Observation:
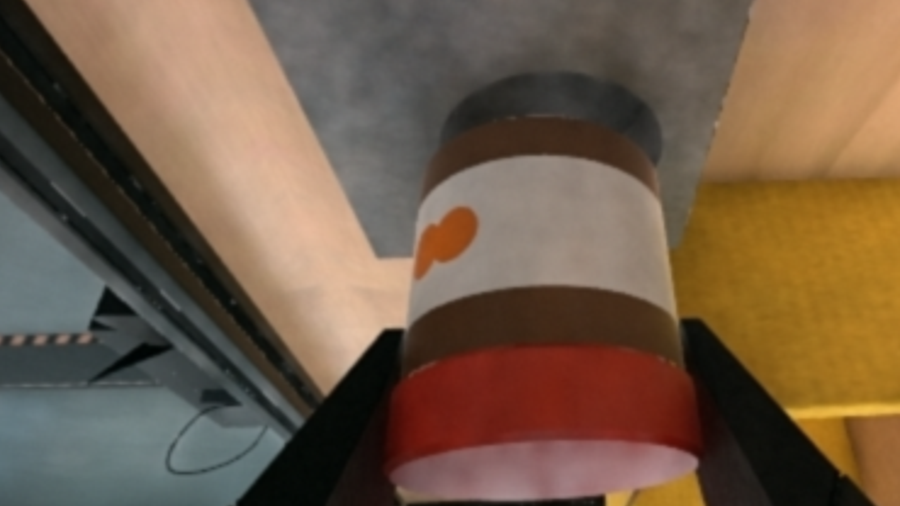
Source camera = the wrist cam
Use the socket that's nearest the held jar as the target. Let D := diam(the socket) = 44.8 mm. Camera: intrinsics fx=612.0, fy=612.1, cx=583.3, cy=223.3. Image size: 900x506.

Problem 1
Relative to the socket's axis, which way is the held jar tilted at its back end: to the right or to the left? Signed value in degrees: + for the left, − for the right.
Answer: 0

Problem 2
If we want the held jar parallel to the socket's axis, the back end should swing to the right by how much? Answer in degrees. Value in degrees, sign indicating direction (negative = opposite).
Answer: 0

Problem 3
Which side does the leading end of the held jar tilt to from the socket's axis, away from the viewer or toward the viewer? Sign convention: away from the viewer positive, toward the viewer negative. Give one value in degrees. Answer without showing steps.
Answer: -1

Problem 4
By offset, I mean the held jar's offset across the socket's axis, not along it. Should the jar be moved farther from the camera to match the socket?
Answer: Yes
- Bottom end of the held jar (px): [540, 186]
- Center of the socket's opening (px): [552, 155]
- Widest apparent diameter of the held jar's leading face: 228 px
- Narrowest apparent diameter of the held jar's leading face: 134 px
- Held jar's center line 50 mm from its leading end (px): [546, 461]
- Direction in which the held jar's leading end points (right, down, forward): [-0.05, -0.85, 0.53]
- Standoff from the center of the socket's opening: 9.4 mm
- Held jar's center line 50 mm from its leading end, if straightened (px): [547, 460]
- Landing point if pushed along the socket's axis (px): [540, 148]
